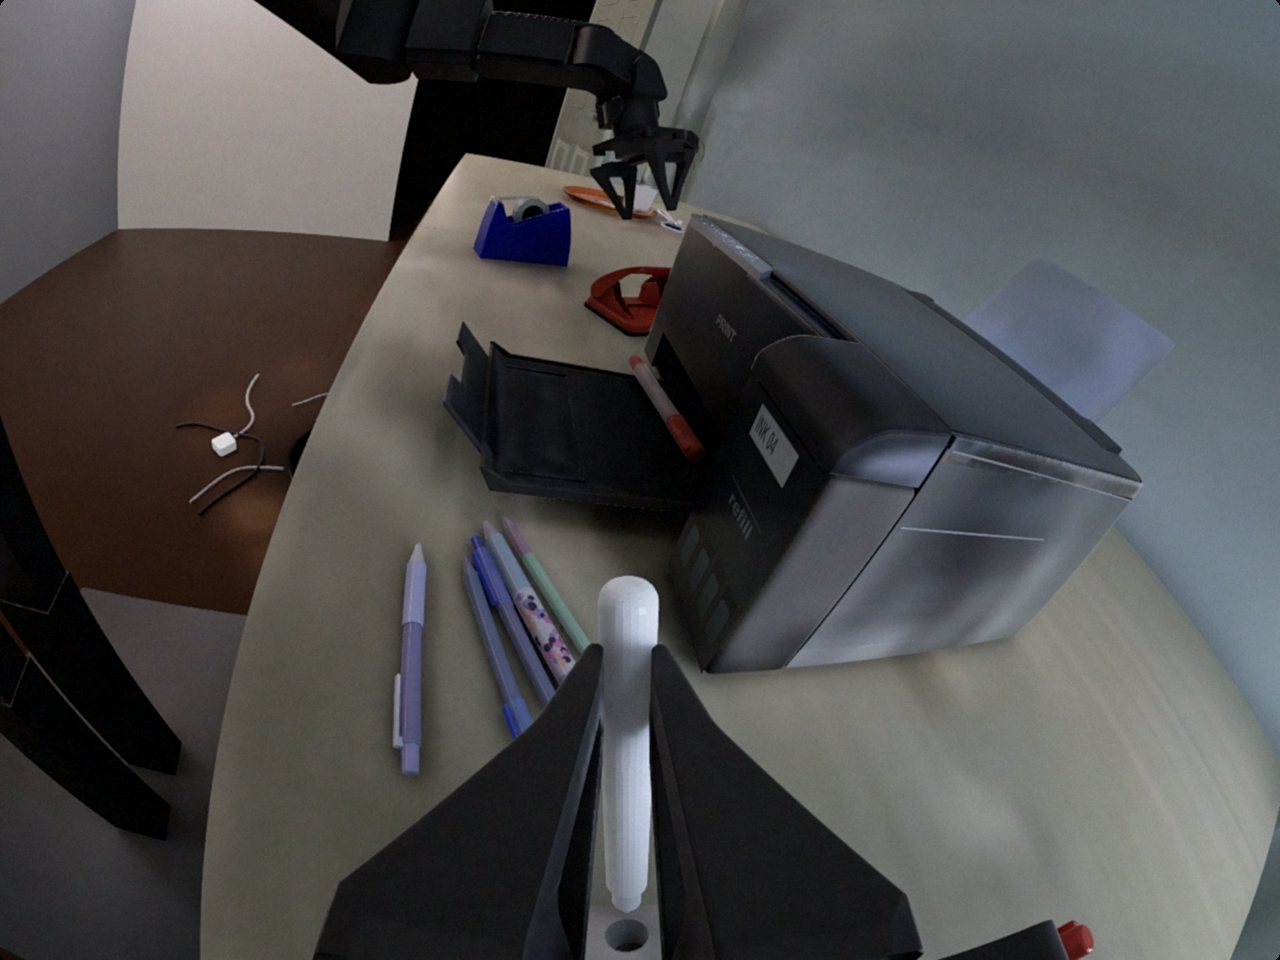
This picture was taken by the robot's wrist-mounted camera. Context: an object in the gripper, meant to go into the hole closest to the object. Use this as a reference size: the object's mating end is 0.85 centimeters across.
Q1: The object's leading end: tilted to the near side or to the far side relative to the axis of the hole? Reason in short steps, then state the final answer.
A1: Leading end at [626, 911]
50 mm back along its center line: [626, 816]
If it were straight, that would be at [609, 803]
The difference has a component of 13.6 px to the near side
At about 2.51 px/mm, that's 13.6 / 2.51 = 5.4 mm
Its back end leans asin(5.4 / 50) = 6° that way, so its leading end points to the far side
So: Far side
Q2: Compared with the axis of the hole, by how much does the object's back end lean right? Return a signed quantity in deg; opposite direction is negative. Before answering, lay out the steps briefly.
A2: Leading end at [626, 911]
50 mm back along its center line: [626, 816]
If it were straight, that would be at [609, 803]
The difference has a component of 14.7 px right
At about 3.89 px/mm, that's 14.7 / 3.89 = 3.8 mm
Its back end leans asin(3.8 / 50) = 4° that way, so its leading end points left
So: 4
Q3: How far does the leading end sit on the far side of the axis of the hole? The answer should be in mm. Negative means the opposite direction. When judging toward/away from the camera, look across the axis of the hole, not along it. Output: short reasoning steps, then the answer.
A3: Leading end at [626, 911], hole at [626, 935]
Gap along the axis ≈ 1.4 mm
Pushed straight in, it lands at [627, 913]
Its miss has a component of 21.5 px to the far side
Scale that way ≈ 2.41 px/mm
Offset = 21.5 / 2.41 = 8.9 mm
So: 8.9
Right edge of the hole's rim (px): [648, 932]
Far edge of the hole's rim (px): [623, 919]
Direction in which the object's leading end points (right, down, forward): [-0.02, 0.97, 0.25]
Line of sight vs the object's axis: 31 degrees
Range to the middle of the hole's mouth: 18.5 cm
